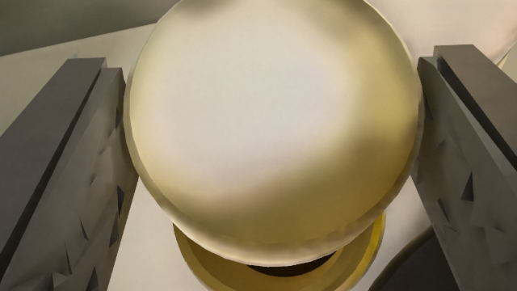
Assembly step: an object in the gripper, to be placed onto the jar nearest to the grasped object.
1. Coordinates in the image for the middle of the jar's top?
(265, 208)
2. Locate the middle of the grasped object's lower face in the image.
(271, 137)
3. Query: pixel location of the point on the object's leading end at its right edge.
(399, 140)
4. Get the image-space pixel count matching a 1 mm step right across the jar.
7.3
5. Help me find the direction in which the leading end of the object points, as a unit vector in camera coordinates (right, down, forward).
[0.01, 0.27, 0.96]
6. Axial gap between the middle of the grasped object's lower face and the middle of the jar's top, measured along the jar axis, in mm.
Can't tell exactly from nearly end-on: probably 0 to 10 mm. A side view would help.
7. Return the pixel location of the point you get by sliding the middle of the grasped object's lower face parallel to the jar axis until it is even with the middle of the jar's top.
(277, 144)
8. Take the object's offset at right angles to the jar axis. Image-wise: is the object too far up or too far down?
Too far up
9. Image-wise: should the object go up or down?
Down
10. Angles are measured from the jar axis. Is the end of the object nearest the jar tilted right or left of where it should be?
left
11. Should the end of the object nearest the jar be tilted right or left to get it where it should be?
right
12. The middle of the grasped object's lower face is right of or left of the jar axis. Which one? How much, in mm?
Right, 2 mm
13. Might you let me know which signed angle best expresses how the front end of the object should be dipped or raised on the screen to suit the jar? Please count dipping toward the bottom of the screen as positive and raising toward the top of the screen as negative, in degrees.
-9°
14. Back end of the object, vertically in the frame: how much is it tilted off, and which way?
9°, up
